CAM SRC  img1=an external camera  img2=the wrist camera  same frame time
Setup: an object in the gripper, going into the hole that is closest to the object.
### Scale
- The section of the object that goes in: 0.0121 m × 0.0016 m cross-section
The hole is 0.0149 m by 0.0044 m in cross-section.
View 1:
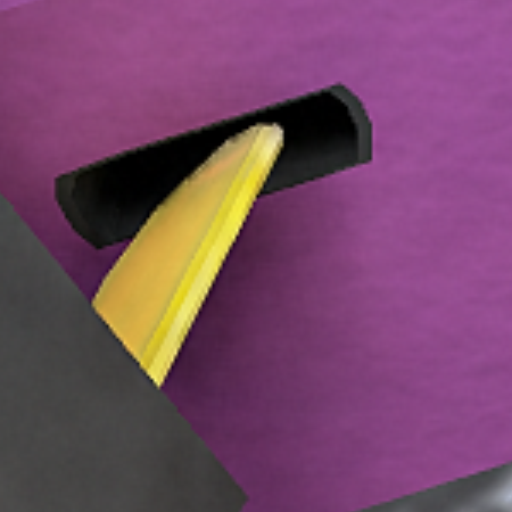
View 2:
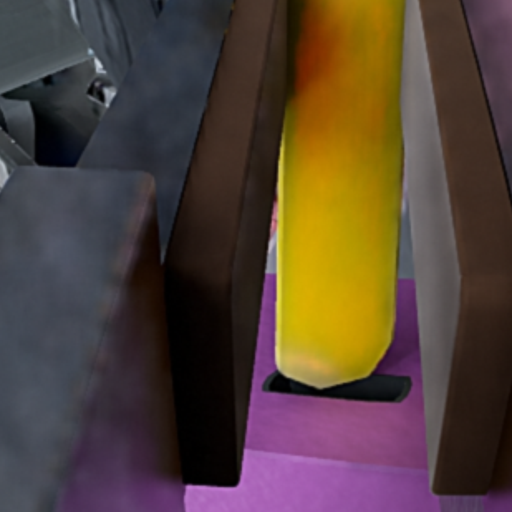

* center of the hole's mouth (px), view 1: (216, 166)
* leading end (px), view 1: (224, 157)
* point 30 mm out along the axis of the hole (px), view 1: (139, 504)
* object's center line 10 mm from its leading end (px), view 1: (162, 267)
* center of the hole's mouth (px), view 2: (336, 384)
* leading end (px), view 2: (330, 387)
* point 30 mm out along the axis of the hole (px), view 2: (283, 121)
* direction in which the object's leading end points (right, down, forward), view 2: [-0.01, 0.91, 0.40]
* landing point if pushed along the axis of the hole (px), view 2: (330, 386)
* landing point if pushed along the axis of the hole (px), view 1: (223, 158)
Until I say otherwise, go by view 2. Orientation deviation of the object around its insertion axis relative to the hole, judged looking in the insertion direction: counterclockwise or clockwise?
counterclockwise
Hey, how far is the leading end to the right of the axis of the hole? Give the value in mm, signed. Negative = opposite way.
-0.6
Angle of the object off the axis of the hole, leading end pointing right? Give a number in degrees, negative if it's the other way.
-10
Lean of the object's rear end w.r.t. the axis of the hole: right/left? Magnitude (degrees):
right, 10 degrees
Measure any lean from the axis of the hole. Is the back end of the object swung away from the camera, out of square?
No
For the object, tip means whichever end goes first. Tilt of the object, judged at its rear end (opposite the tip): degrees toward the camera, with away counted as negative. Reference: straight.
5°
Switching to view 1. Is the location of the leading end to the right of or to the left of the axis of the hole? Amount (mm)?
right, 0.3 mm
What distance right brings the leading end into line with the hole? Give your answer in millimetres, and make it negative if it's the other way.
-0.3
